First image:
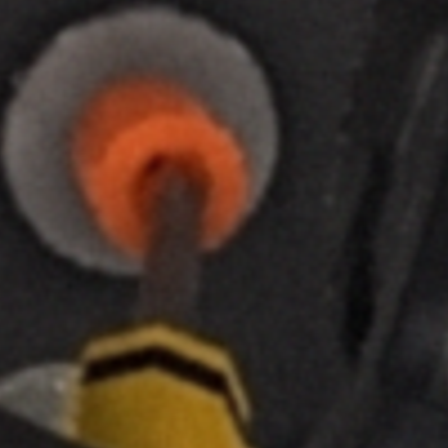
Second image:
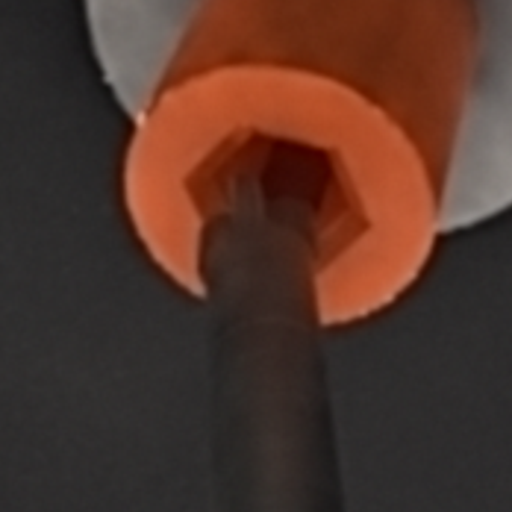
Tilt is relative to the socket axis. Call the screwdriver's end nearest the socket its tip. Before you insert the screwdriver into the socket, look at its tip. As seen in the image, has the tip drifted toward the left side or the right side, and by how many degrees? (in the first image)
The right side, 13 degrees

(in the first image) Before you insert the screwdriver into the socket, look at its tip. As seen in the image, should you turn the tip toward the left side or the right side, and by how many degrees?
The left side, 13 degrees

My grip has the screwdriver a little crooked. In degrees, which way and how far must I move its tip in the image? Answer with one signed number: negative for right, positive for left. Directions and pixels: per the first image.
13°

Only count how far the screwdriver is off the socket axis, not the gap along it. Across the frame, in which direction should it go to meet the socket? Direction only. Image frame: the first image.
left

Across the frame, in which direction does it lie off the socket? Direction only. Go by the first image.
right

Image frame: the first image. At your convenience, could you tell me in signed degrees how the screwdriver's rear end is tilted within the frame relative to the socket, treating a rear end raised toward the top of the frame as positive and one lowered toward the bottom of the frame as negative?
-11°
